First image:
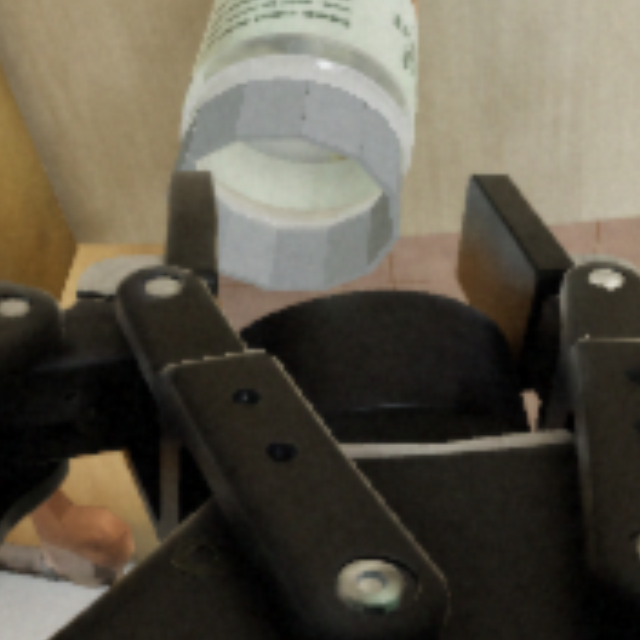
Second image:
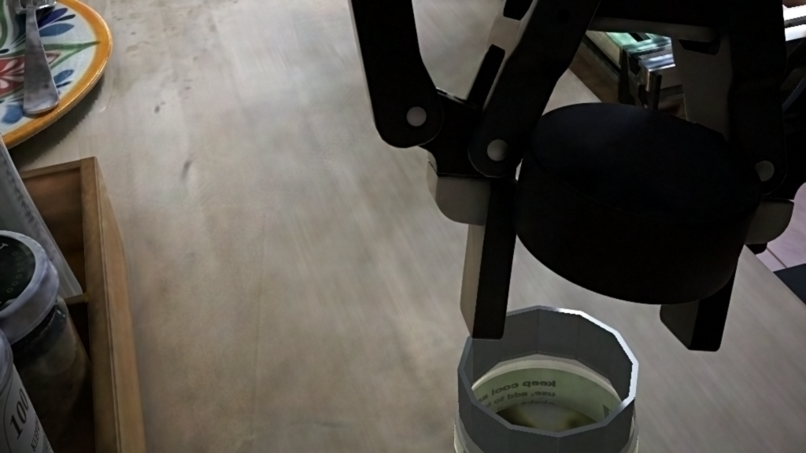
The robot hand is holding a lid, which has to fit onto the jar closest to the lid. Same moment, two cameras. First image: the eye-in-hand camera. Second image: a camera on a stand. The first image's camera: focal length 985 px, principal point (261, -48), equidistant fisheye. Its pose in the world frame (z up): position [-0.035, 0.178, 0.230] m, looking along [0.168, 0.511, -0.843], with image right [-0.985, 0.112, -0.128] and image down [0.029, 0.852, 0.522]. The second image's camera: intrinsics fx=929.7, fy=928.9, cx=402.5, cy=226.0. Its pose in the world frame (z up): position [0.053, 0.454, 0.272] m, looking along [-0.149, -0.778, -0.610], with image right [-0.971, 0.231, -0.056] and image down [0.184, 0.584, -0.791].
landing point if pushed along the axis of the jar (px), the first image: (368, 218)
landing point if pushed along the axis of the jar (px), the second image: (607, 352)
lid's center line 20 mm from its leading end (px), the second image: (645, 156)
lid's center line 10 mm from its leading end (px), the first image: (363, 441)
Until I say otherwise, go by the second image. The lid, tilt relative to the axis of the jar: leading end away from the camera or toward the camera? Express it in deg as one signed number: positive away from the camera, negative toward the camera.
-4
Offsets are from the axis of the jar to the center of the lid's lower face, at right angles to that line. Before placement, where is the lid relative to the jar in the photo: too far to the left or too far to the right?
It's too far to the right.
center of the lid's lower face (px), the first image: (355, 387)
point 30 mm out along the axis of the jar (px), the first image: (262, 352)
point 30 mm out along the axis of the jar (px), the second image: (553, 270)
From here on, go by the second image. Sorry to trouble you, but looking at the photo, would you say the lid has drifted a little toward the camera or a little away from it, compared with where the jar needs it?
away
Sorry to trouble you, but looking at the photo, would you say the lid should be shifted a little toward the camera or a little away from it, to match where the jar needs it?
toward
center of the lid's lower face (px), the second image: (620, 234)
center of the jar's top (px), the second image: (548, 365)
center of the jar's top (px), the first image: (283, 218)
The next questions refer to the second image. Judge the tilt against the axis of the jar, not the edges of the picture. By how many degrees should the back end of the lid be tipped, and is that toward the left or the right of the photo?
9°, toward the left.
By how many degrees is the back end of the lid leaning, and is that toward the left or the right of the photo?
9°, toward the right.
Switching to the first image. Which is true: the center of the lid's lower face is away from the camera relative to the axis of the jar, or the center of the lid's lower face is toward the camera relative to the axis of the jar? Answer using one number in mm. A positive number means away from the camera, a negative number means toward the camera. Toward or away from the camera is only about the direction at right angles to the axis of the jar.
-2.4
